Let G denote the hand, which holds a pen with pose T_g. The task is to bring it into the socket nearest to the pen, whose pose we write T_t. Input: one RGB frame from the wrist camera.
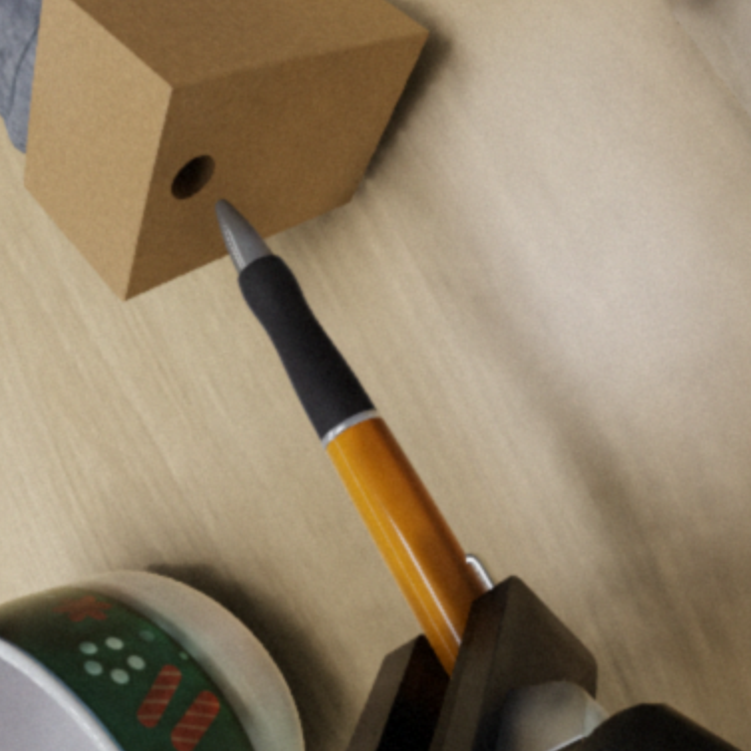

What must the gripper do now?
Tilt the pen's back end 13° toward the top of the picture and 7° away from the viewer, pivoting on its leading end. Then push it straight in.
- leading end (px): (220, 202)
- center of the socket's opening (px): (193, 177)
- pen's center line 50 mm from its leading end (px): (344, 417)
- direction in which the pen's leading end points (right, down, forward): [-0.45, -0.80, 0.40]
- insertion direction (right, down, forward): [-0.66, -0.69, 0.31]
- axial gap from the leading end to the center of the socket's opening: 8.4 mm
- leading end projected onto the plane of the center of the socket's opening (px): (194, 177)
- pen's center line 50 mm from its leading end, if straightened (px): (401, 382)
